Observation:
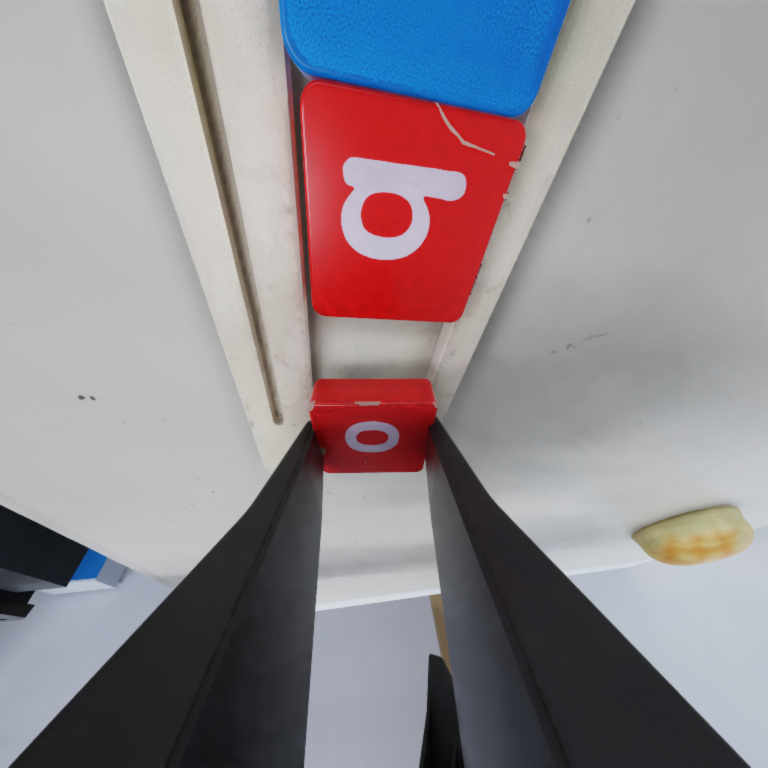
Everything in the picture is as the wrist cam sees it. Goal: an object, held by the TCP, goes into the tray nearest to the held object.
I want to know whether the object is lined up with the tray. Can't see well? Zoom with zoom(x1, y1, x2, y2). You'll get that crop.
zoom(240, 140, 610, 510)
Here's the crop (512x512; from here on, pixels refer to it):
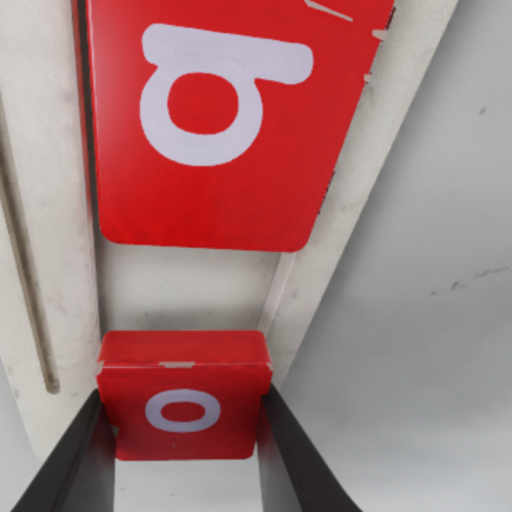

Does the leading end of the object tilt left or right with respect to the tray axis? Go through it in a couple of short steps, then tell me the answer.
Leading end at (184, 384)
10 mm back along its center line: (184, 423)
If it were straight, that would be at (188, 423)
The difference has a component of 4.4 px left
At about 5.05 px/mm, that's 4.4 / 5.05 = 0.9 mm
Its back end leans asin(0.9 / 10) = 5° that way, so its leading end points right
Answer: Right

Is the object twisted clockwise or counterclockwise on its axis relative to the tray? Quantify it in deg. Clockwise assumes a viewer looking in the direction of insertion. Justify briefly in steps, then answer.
Across its leading end, its midline runs from (111, 384) to (255, 383)
Matched to the tray, that would run from (110, 379) to (254, 388)
So it's rolled about 6° counterclockwise
Answer: 6 deg counterclockwise

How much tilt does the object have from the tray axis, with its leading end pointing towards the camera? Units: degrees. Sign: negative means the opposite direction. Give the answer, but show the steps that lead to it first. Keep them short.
If it were straight, the object would be seen about 52° from end-on
It's seen about 49° from end-on
Its back end leans 52 - 49 = 3° closer to the camera, so its leading end points farther from the camera
Answer: -3

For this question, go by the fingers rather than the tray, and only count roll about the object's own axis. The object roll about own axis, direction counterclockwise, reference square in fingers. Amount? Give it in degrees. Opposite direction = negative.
-3

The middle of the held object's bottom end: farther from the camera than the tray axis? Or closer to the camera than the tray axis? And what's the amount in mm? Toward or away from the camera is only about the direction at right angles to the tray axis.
1.7 mm farther

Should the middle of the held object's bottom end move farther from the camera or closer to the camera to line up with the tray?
Closer
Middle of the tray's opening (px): (179, 369)
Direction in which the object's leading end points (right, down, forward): [-0.04, -0.67, 0.74]
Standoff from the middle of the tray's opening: 2.8 mm
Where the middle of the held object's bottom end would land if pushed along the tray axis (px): (182, 374)
